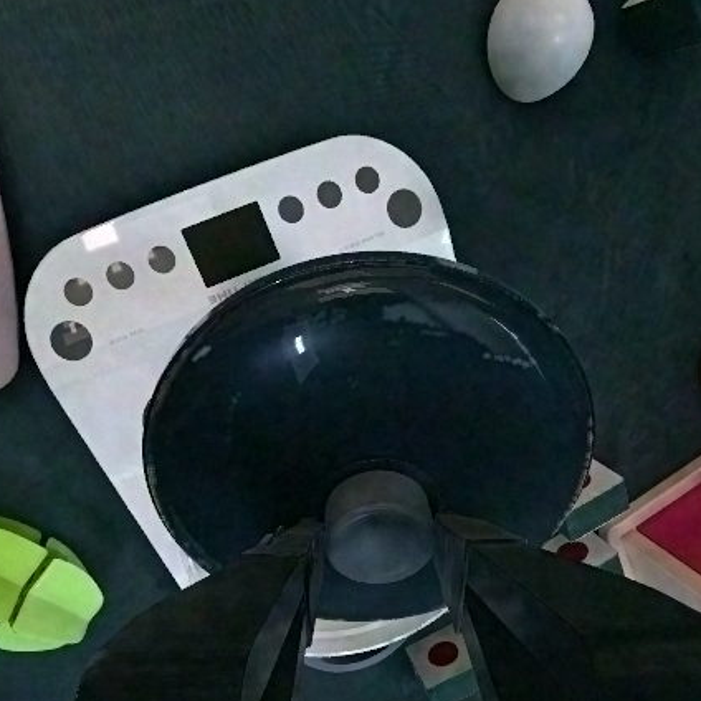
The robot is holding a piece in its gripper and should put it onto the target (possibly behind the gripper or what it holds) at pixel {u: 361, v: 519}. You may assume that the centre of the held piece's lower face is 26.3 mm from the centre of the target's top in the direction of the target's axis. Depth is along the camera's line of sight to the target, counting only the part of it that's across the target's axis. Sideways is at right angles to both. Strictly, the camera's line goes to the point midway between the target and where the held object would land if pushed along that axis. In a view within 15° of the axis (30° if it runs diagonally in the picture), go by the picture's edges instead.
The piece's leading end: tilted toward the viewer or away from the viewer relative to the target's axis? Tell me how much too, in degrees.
Toward, 5°
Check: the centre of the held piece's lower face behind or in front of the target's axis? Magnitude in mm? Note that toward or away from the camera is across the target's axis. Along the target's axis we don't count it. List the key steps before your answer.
Leading end at [372, 468], target at [361, 519]
Gap along the axis ≈ 26.3 mm
Pushed straight on, it lands at [345, 434]
Its miss has a component of 79.3 px toward the viewer
Scale that way ≈ 2.71 px/mm
Offset = 79.3 / 2.71 = 29.3 mm
=> In front, 29.3 mm
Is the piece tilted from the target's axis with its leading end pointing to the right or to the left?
Right
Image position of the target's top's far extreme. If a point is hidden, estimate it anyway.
[434, 621]
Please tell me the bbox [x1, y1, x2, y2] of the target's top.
[177, 342, 517, 656]
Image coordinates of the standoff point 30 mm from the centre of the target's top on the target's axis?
[391, 568]
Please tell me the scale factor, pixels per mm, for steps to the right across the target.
3.0
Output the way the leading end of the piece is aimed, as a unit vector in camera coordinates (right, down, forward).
[-0.08, -0.66, 0.75]
